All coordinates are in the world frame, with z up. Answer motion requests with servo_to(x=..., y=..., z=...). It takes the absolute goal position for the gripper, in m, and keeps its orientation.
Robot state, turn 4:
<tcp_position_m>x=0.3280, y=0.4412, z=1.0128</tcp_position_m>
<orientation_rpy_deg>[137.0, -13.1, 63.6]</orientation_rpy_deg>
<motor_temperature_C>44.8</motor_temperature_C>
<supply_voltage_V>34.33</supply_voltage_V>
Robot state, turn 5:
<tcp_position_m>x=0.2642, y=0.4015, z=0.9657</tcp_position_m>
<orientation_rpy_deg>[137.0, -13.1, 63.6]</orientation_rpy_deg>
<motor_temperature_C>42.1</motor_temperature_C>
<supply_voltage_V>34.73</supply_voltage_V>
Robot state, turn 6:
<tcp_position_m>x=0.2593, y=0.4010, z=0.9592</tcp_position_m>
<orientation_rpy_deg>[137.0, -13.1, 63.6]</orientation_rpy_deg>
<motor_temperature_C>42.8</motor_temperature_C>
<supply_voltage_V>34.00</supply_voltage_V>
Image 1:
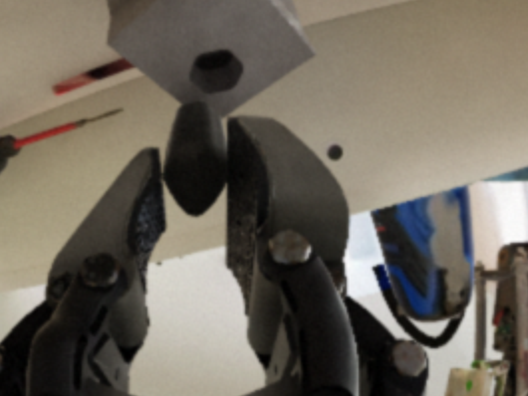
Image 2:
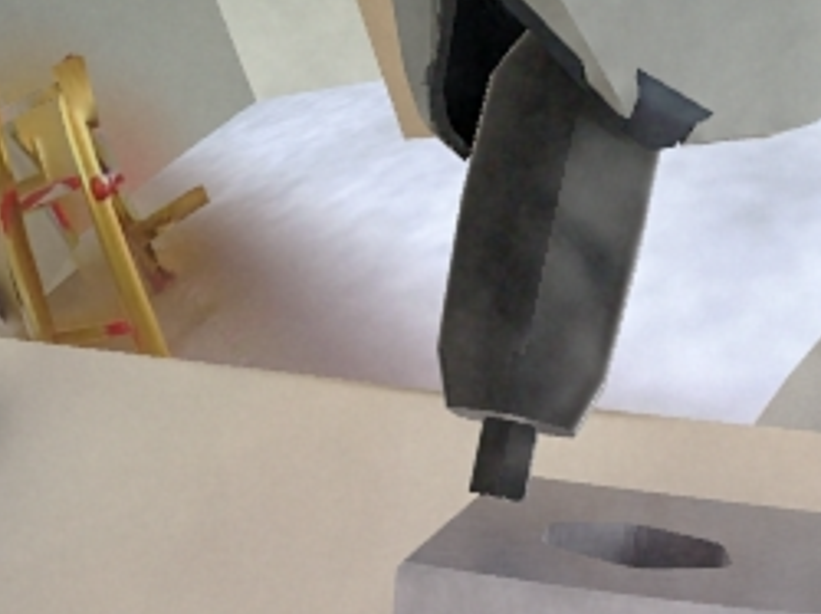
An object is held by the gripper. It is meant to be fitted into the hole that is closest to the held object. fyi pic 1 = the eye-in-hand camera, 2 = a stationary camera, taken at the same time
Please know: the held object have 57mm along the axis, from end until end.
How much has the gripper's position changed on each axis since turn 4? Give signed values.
x=-0.0687, y=-0.0402, z=-0.0536
